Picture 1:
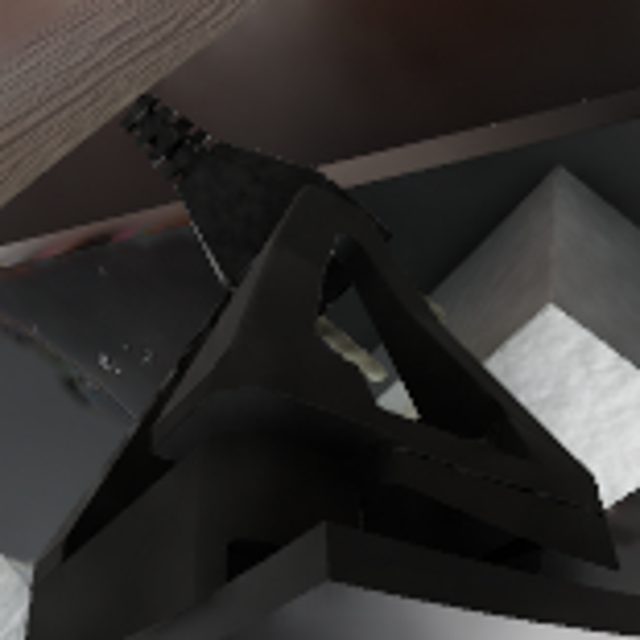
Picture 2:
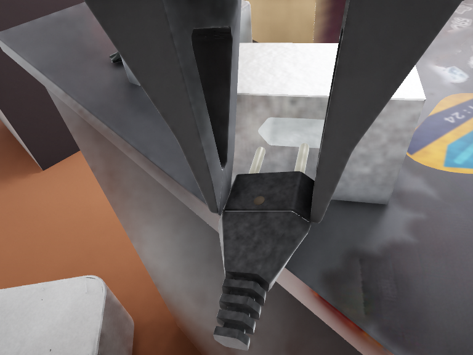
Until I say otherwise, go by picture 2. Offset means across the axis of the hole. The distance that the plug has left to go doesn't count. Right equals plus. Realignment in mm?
6 mm

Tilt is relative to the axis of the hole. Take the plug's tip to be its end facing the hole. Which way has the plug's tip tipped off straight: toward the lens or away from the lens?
Toward the lens, by 2.3°.

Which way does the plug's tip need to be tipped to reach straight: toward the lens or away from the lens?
Away from the lens, by 2.3°.

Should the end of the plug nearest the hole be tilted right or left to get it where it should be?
left

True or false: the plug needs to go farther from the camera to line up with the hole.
False

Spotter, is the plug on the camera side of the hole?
No

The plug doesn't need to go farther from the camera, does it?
No, it doesn't.
